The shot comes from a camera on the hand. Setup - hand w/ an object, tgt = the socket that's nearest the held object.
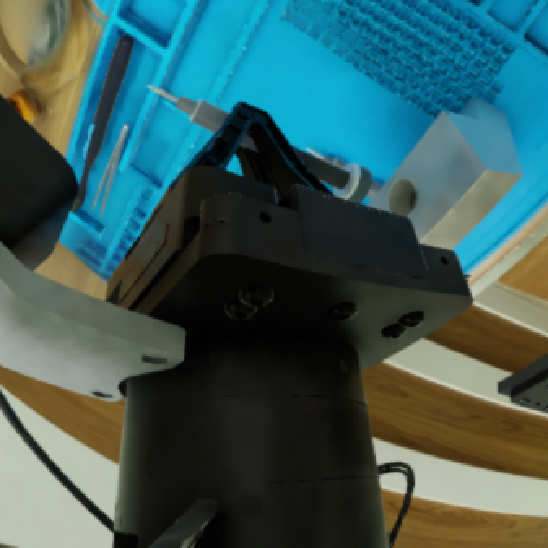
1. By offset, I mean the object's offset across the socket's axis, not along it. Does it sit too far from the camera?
No.
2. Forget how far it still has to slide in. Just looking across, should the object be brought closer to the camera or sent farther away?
farther away
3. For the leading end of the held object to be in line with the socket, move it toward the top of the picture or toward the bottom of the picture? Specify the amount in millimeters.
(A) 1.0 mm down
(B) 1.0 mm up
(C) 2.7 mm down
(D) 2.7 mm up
C
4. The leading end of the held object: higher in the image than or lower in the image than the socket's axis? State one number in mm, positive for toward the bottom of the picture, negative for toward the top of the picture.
-2.7
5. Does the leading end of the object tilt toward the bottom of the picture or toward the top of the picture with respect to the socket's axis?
down
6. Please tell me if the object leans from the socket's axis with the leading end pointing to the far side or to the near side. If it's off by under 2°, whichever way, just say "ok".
near side
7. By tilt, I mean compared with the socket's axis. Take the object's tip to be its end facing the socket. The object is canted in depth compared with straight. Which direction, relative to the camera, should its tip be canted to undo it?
Away from the camera
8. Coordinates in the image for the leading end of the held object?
[360, 187]
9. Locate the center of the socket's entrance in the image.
[401, 198]
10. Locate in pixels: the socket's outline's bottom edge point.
[399, 217]
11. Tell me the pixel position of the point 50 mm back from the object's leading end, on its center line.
[257, 140]
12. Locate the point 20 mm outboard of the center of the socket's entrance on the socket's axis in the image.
[370, 195]
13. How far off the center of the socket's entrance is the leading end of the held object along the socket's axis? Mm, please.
29.3 mm
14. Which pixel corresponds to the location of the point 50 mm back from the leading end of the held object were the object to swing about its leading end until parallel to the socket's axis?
[256, 171]
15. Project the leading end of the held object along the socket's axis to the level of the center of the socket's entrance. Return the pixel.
[408, 193]
